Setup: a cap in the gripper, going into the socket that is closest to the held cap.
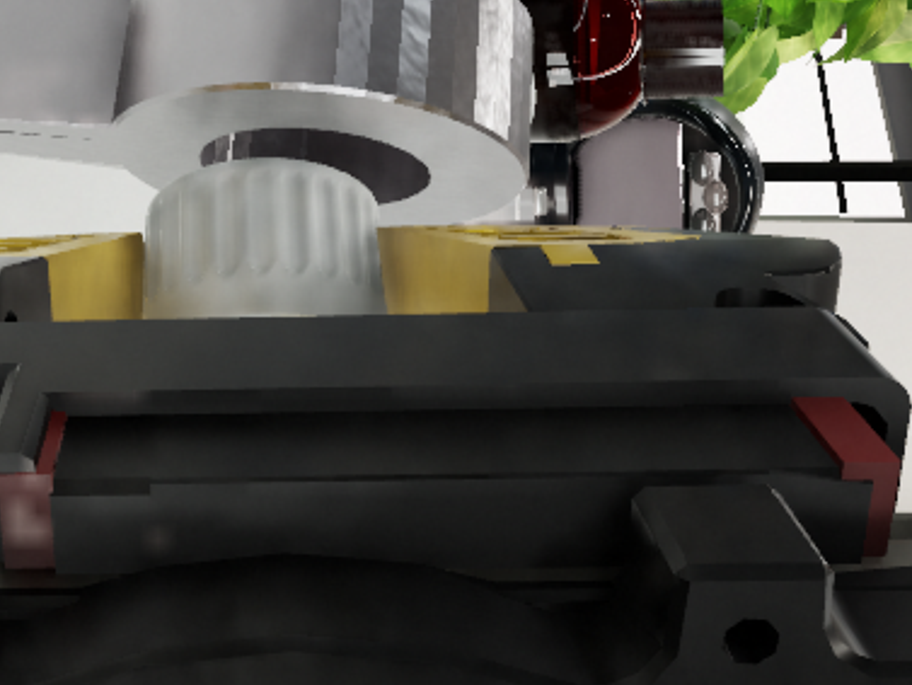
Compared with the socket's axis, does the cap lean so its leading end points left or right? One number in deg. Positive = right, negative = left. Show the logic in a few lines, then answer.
Leading end at (261,207)
10 mm back along its center line: (264,280)
If it were straight, that would be at (253,284)
The difference has a component of 10.6 px right
At about 8.13 px/mm, that's 10.6 / 8.13 = 1.3 mm
Its back end leans asin(1.3 / 10) = 7° that way, so its leading end points left
Final answer: -7
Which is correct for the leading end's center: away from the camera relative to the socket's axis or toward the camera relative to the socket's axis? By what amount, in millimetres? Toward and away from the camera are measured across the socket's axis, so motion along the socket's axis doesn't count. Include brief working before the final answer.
Leading end at (261,207), socket at (313,170)
Gap along the axis ≈ 7.5 mm
Pushed straight in, it lands at (267,151)
Its miss has a component of 14.1 px toward the camera
Scale that way ≈ 2.56 px/mm
Offset = 14.1 / 2.56 = 5.5 mm
Final answer: Toward, 5.5 mm
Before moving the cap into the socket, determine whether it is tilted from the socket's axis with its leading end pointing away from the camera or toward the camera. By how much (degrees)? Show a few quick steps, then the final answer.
If it were straight, the cap would be seen about 73° from end-on
It's seen about 64° from end-on
Its back end leans 73 - 64 = 9° toward the camera, so its leading end points away from the camera
Final answer: Away, 9°
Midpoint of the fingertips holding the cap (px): (259,279)
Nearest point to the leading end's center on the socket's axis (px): (308,224)
